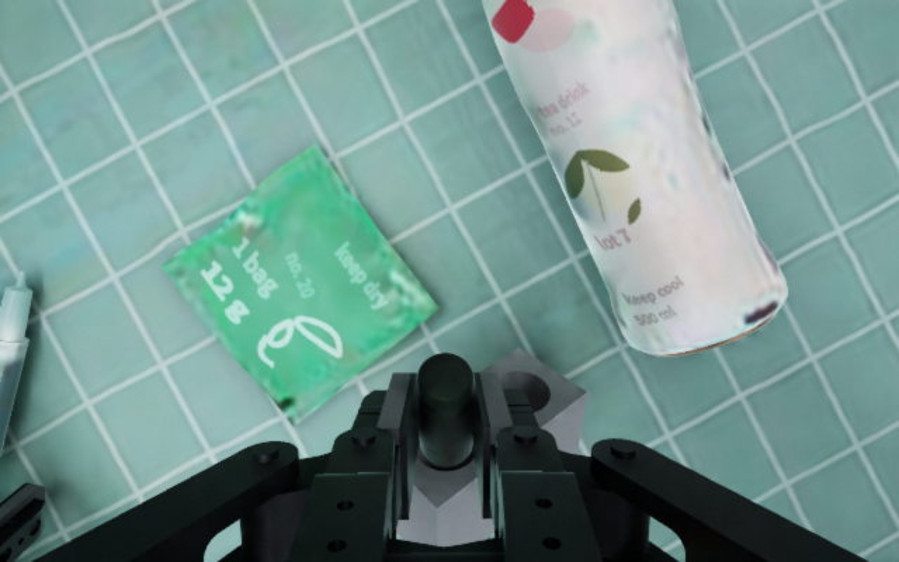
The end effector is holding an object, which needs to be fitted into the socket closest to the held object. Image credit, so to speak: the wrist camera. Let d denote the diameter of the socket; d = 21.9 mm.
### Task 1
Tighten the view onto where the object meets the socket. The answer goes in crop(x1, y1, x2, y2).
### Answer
crop(270, 162, 670, 562)
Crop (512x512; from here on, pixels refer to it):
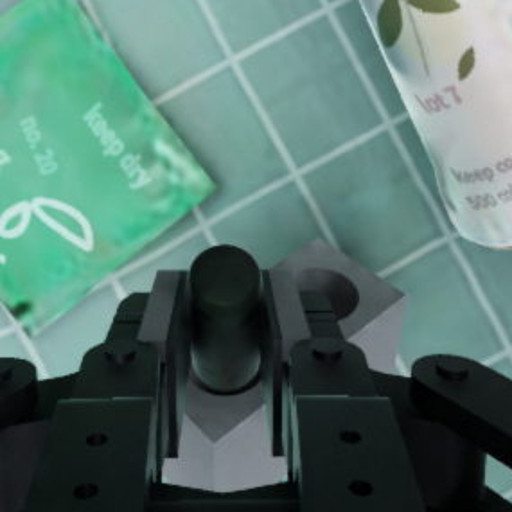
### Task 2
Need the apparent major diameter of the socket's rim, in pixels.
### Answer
85 px
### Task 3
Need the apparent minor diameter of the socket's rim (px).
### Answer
67 px
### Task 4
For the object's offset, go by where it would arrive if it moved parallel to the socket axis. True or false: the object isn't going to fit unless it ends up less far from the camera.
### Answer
False
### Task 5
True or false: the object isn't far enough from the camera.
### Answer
True
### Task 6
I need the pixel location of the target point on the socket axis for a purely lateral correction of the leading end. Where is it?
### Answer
(225,325)
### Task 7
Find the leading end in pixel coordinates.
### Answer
(226,357)
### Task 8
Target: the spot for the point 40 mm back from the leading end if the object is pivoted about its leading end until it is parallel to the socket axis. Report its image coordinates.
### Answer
(224,227)
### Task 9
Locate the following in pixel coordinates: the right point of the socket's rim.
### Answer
(267,360)
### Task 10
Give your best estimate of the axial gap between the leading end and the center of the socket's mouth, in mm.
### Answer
13.2 mm
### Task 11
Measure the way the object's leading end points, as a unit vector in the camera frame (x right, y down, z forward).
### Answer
[0.00, 0.61, 0.79]
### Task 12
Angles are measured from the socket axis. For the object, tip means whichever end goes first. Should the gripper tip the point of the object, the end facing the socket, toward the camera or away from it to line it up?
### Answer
Toward the camera
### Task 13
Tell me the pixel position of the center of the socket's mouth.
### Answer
(225,360)
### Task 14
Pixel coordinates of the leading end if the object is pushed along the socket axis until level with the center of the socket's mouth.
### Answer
(226,393)
